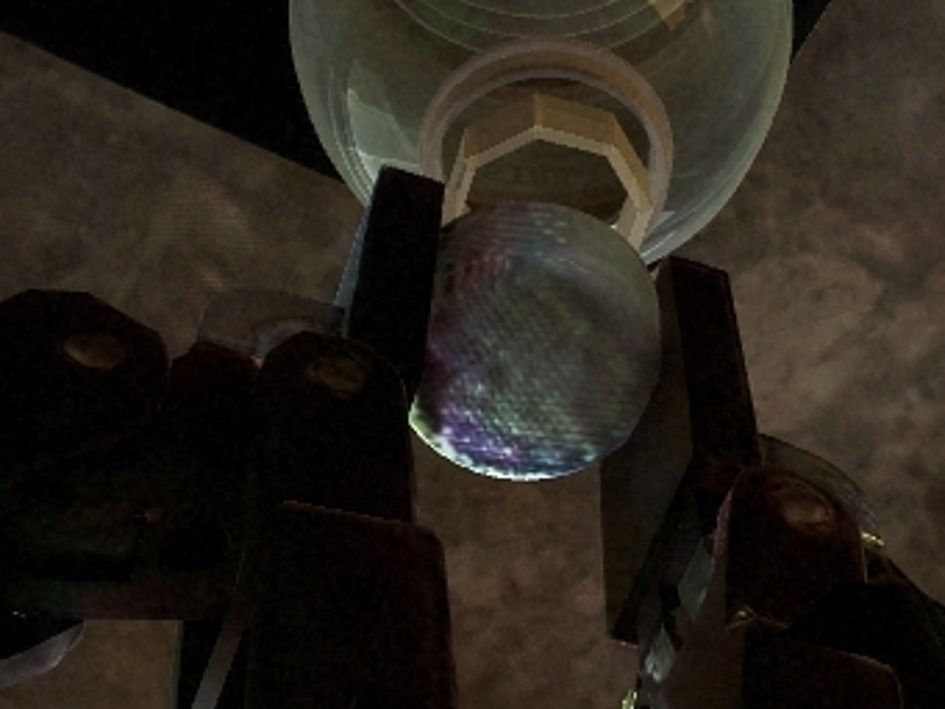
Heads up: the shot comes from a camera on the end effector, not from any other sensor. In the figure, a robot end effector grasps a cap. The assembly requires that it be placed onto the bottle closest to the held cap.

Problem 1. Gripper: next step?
Move the cap 0.002 m right and 0.008 m toward the camera. Then guide it straight on.
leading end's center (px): [527, 315]
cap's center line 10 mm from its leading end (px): [525, 371]
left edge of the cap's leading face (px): [394, 316]
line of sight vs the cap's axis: 33°
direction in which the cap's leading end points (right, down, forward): [-0.01, -0.42, 0.91]
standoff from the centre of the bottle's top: 0.005 m
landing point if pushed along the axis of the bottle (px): [527, 288]
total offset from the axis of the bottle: 0.008 m
